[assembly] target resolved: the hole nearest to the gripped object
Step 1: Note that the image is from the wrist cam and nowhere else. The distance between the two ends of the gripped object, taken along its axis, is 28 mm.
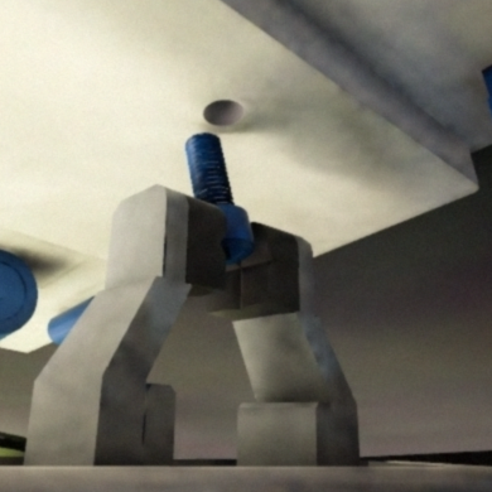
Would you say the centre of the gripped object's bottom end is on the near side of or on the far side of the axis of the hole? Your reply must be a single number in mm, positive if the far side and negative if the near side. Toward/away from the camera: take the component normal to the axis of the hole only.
+3
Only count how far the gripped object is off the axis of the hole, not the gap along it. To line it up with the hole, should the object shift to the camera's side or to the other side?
the camera's side
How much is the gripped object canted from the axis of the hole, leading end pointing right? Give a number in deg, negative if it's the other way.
-8
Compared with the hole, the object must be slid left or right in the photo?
Right
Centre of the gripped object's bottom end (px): [202, 142]
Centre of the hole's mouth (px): [223, 113]
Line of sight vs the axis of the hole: 51°
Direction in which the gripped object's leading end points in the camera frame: [-0.15, -0.85, 0.50]
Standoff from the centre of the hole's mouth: 5 mm
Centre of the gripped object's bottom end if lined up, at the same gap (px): [224, 132]
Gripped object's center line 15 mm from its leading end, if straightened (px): [203, 200]
